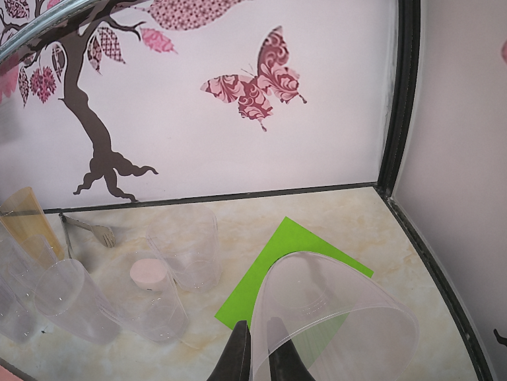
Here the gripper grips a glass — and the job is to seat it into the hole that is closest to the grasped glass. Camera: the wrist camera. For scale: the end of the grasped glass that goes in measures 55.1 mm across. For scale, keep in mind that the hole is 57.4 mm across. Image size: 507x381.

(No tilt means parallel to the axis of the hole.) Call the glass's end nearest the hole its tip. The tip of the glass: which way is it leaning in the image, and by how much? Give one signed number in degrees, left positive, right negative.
8°
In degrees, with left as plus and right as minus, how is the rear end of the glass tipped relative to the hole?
-8°
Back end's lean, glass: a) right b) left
a
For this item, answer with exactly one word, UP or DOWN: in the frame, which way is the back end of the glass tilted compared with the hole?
DOWN
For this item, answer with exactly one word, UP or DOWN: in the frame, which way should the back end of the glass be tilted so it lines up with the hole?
UP
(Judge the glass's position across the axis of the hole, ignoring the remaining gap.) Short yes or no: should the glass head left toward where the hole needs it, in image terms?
No
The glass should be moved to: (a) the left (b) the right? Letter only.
b
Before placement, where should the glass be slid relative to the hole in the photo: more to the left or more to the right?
It should be slid more to the right.
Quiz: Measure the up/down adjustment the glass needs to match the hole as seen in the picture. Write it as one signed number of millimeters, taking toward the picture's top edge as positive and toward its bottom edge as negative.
-3.9 mm
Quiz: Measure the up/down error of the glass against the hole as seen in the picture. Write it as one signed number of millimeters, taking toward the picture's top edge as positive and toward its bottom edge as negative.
+3.9 mm
